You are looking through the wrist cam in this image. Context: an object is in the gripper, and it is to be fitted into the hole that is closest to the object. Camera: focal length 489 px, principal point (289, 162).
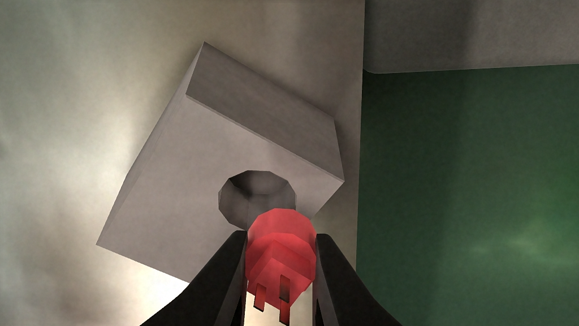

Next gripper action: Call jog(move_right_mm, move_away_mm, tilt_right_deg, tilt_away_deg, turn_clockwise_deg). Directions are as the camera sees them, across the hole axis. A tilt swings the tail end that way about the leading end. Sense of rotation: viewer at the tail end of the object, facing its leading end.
jog(-6.8, -0.2, 3, 15, 0)
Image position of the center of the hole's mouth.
(257, 202)
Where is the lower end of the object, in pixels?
(282, 237)
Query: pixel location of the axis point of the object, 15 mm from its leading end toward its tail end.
(280, 269)
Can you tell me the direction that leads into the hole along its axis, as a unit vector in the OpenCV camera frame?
[-0.01, -0.56, 0.83]
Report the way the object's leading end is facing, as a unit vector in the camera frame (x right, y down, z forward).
[0.02, -0.33, 0.95]
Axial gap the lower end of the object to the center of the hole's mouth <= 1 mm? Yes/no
no
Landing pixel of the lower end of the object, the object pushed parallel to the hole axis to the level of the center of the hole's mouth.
(282, 203)
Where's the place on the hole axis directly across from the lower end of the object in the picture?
(255, 236)
